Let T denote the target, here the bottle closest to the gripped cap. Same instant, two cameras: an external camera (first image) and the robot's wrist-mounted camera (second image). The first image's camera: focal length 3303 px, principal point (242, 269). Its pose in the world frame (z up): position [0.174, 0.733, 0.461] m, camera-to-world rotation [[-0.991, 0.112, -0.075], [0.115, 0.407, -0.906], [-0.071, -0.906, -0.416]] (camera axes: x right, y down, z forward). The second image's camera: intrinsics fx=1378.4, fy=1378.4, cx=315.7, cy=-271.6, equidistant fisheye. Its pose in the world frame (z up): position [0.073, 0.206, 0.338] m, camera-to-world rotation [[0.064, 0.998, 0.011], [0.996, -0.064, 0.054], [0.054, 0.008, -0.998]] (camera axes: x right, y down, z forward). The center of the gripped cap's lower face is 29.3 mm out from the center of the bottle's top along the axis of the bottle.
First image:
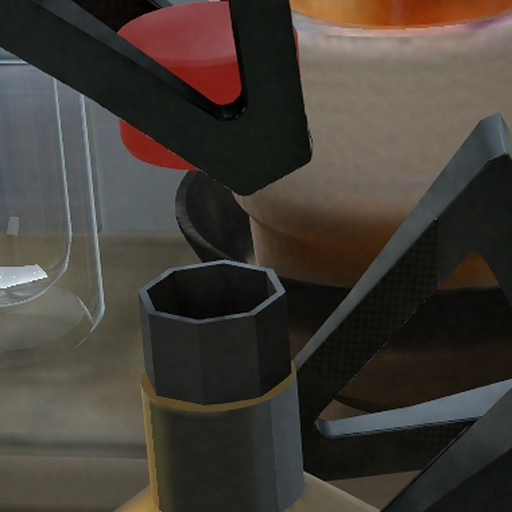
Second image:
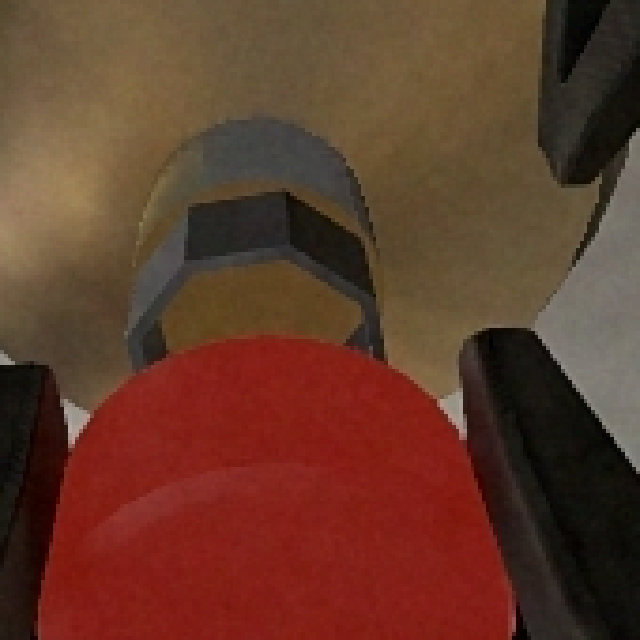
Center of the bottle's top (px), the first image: (211, 291)
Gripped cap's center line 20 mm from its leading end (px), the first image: (203, 30)
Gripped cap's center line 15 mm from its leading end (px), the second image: (275, 612)
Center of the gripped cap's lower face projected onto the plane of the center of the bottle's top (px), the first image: (225, 290)
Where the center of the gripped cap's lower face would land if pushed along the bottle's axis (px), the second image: (261, 343)
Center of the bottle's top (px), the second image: (260, 365)
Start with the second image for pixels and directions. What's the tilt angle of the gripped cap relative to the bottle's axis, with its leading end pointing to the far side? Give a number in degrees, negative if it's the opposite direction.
0
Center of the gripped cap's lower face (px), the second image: (268, 500)
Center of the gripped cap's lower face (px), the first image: (213, 137)
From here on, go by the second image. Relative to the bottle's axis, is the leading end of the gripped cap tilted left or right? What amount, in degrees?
Left, 1°
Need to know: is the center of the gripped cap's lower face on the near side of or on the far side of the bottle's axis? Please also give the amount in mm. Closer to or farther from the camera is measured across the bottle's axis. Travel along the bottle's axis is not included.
Near side, 2.5 mm
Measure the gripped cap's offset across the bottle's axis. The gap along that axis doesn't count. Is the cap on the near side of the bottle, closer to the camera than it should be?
Yes
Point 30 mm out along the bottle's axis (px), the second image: (266, 530)
